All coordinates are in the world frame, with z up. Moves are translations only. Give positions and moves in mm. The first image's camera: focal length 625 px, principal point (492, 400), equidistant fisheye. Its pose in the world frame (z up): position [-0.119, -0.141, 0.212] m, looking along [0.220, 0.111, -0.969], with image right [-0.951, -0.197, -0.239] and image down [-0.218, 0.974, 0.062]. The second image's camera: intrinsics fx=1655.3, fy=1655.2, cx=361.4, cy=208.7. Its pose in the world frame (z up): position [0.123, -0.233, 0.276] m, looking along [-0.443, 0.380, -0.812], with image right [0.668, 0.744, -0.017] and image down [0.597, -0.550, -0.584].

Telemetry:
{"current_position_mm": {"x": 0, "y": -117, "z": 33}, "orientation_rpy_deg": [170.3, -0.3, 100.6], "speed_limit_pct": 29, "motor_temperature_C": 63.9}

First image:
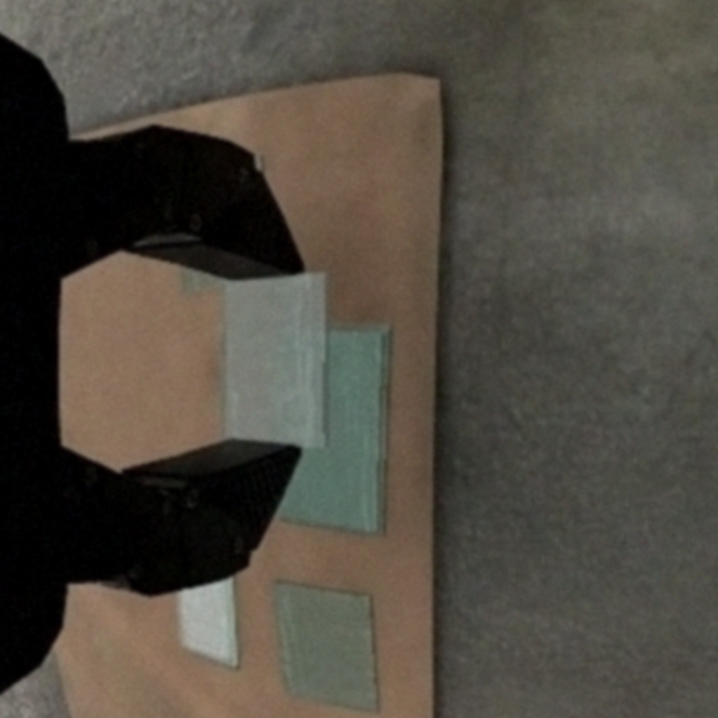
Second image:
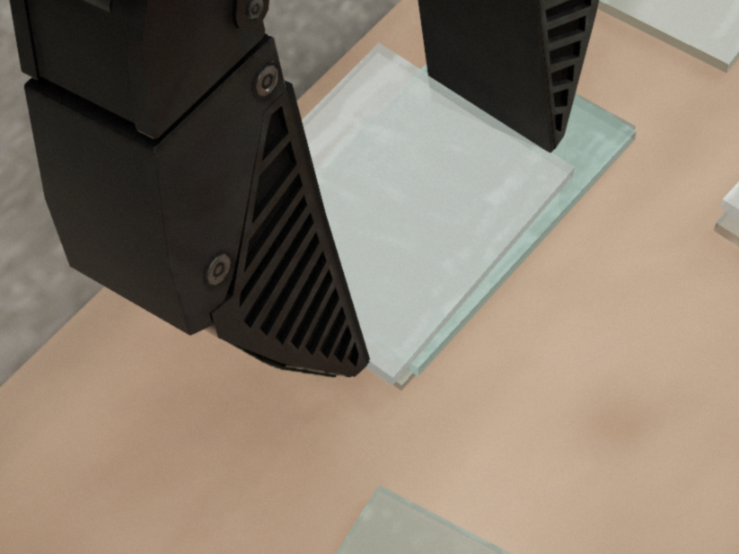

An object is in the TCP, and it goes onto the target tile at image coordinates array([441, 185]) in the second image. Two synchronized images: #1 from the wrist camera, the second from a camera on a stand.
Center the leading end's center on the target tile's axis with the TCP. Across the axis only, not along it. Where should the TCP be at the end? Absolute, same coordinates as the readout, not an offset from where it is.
{"x": -10, "y": -93, "z": 33}
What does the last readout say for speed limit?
29%
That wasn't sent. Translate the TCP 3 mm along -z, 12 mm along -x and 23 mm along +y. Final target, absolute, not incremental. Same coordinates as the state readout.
{"x": -12, "y": -94, "z": 30}
